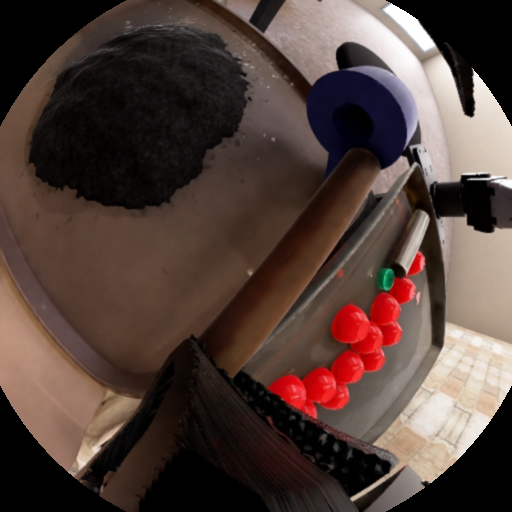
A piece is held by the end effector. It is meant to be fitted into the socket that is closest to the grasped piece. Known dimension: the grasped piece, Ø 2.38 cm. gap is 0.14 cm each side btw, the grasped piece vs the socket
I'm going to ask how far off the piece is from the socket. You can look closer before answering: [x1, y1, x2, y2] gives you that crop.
[270, 50, 460, 240]
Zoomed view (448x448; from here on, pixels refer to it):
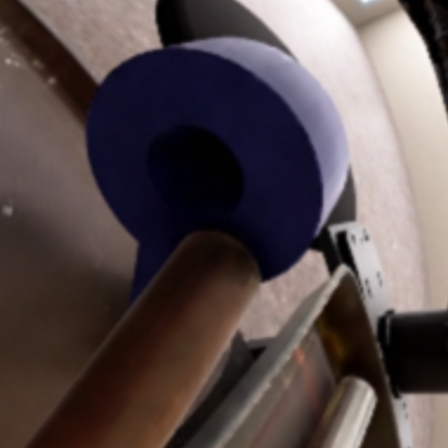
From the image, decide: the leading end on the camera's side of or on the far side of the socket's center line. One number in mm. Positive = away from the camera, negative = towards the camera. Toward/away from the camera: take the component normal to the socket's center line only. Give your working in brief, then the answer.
Leading end at (220, 267), socket at (193, 174)
Gap along the axis ≈ 3.2 mm
Pushed straight in, it lands at (224, 262)
Its miss has a component of 38.4 px away from the camera
Scale that way ≈ 2.94 px/mm
Offset = 38.4 / 2.94 = 13.1 mm
Final answer: 13.1
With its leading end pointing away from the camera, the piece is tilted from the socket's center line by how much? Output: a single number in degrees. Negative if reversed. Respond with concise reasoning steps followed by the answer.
If it were straight, the piece would be seen about 38° from end-on
It's seen about 38° from end-on
Its rear end leans 38 - 38 = 0°
Final answer: 0
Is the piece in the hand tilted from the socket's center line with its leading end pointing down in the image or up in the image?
up
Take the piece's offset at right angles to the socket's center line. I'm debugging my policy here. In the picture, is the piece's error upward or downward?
Downward
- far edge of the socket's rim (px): (167, 203)
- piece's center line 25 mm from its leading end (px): (185, 319)
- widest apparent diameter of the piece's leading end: 90 px
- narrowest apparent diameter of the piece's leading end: 66 px
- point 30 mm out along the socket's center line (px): (134, 218)
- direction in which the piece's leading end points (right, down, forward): [0.63, -0.75, 0.21]
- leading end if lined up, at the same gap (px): (188, 178)
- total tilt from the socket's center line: 5 degrees
